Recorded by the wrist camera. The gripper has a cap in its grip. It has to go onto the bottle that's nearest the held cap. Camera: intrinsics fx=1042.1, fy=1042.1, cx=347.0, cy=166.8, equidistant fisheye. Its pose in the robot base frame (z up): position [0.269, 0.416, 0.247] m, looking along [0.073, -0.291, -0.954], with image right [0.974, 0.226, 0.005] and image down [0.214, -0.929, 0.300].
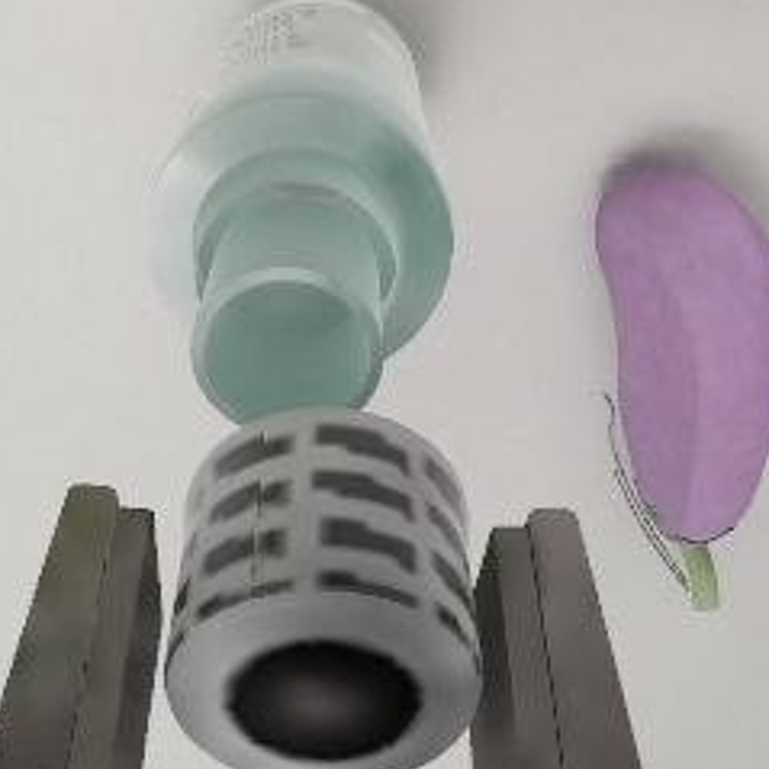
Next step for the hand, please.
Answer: Tilt the cap's back end 2 deg to the near side, pivoting on its leading end. Shift the cap 4.8 mm left and 11.0 mm to the near side. Then guide it straight on.
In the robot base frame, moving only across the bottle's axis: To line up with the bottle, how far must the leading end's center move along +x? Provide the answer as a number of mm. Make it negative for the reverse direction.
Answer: -6.6
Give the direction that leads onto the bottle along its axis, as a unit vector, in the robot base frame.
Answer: [0.00, 0.00, -1.00]
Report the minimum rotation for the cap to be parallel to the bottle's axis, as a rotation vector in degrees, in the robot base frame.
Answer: [-2, 0, 0]
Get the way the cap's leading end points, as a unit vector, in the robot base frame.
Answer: [-0.01, 0.04, -1.00]
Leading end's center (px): [326, 524]
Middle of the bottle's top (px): [286, 356]
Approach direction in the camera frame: [-0.01, -0.30, 0.95]
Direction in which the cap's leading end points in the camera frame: [0.00, -0.34, 0.94]
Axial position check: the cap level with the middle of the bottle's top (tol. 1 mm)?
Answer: No
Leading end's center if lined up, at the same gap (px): [279, 425]
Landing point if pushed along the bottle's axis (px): [327, 449]
